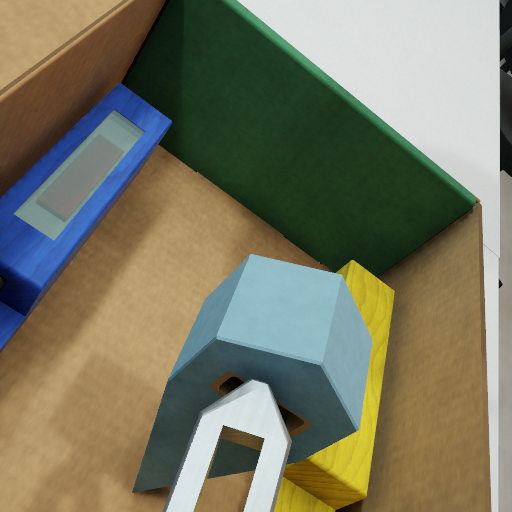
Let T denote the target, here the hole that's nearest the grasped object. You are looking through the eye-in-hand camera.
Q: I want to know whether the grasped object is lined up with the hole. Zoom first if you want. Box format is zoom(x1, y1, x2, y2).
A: zoom(190, 240, 440, 490)
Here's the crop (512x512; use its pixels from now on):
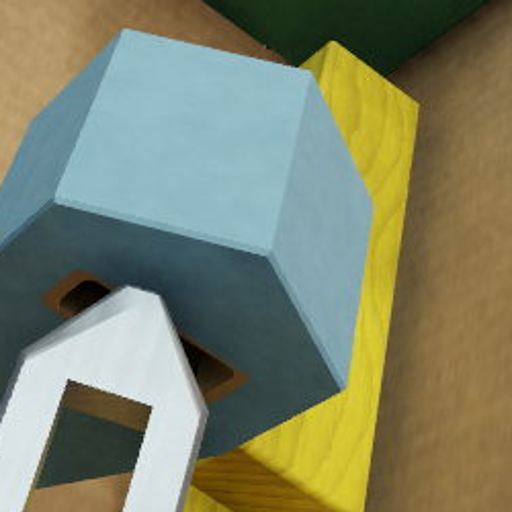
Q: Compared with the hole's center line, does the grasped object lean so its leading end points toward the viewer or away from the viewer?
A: Toward
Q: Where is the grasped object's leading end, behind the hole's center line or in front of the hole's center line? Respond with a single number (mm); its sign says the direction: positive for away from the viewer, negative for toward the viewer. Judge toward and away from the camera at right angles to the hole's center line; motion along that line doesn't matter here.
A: -9
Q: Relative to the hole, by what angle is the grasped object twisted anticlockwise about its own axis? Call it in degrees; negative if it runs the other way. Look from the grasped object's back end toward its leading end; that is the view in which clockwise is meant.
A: 26
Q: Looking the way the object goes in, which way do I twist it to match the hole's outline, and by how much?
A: Clockwise, 26°
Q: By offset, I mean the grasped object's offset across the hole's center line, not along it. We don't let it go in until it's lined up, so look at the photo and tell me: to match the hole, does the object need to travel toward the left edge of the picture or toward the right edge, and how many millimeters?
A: Toward the right edge, 2 mm
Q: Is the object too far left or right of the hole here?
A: left
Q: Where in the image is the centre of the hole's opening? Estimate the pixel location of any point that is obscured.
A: (144, 339)
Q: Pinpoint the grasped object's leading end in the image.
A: (140, 300)
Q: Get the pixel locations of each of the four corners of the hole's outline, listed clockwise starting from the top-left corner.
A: (51, 305), (88, 276), (238, 373), (197, 398)
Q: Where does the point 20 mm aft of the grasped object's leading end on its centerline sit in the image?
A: (85, 476)
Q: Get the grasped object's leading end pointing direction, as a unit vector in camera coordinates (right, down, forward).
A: [0.28, -0.73, 0.63]
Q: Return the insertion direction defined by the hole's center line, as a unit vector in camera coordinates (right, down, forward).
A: [0.25, -0.63, 0.73]
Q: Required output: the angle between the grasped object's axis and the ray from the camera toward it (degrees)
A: 63 deg
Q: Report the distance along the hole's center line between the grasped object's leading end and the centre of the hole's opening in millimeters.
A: 2 mm
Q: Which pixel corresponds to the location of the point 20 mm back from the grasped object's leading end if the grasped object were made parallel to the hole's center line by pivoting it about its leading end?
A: (88, 463)
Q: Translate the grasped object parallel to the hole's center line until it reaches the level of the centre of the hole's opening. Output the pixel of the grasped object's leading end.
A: (144, 288)
